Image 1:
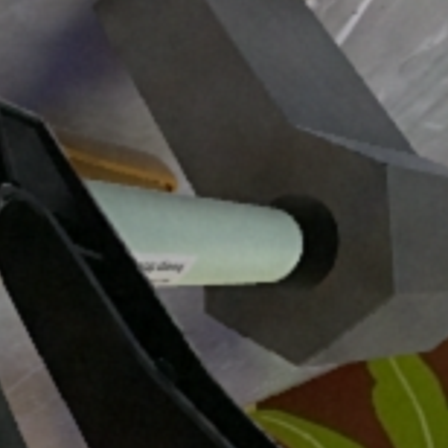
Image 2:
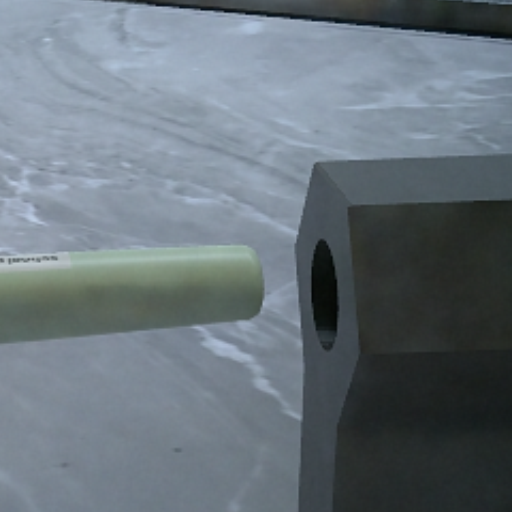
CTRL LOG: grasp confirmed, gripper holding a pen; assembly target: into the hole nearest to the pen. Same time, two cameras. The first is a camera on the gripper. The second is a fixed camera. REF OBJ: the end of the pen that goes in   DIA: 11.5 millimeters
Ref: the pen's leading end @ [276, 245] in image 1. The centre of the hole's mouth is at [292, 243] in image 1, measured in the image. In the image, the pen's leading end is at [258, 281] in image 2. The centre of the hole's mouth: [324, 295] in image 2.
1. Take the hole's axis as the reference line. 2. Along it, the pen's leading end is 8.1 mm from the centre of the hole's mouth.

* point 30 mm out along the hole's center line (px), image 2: [89, 303]
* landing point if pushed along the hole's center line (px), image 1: [305, 247]
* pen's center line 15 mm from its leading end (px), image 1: [209, 242]
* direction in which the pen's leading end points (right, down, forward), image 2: [1.00, -0.07, 0.01]
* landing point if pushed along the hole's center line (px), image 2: [322, 279]
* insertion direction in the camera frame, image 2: [1.00, -0.04, -0.03]

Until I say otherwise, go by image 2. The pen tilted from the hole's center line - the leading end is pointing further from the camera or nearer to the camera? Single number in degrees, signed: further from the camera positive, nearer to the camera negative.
2

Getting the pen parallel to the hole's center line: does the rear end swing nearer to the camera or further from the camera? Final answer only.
further

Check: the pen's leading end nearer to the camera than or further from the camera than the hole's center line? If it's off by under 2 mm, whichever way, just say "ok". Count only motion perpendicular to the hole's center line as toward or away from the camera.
ok

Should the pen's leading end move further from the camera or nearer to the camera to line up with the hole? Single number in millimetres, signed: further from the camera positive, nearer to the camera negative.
-1
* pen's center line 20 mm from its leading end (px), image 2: [103, 292]
